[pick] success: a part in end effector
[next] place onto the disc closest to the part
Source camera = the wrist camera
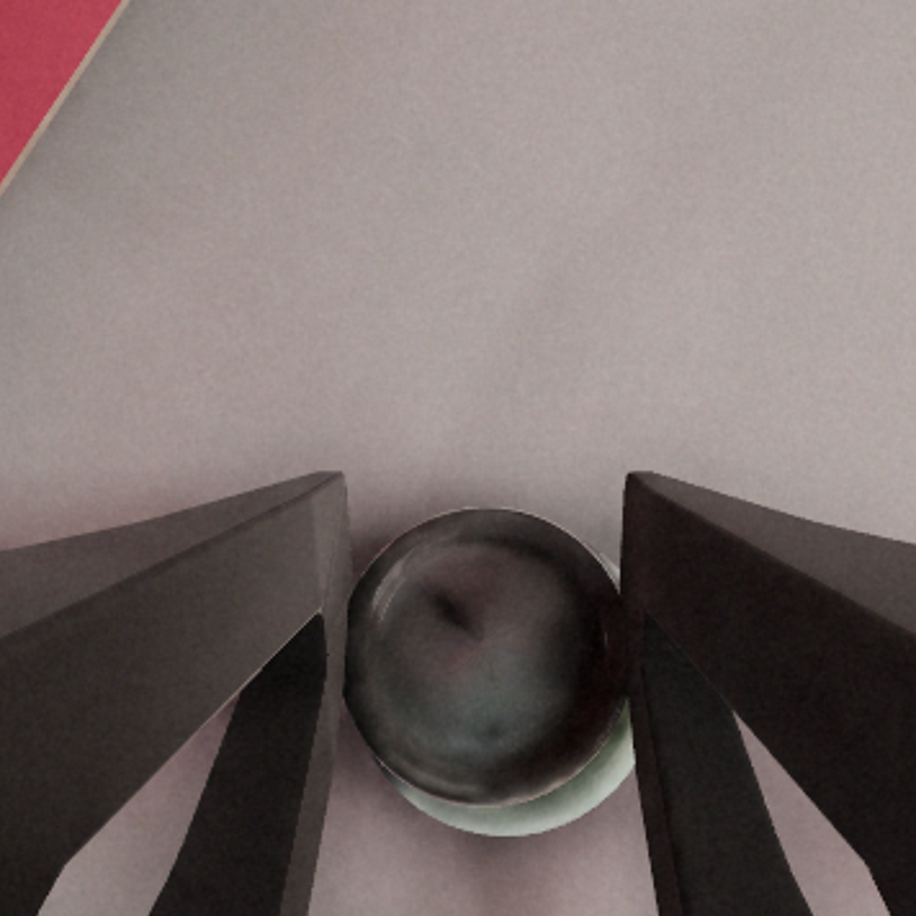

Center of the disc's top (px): (505, 664)
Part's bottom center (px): (486, 652)
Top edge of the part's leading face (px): (487, 515)
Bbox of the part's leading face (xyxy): [341, 515, 630, 807]
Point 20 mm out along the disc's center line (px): (508, 617)
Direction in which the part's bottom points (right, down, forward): [0.00, 0.47, 0.88]
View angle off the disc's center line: 10°
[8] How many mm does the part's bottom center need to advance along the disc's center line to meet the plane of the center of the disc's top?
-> Can't tell exactly when looking along the axis: about 0 to 5 mm. A side view would help.
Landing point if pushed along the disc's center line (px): (486, 659)
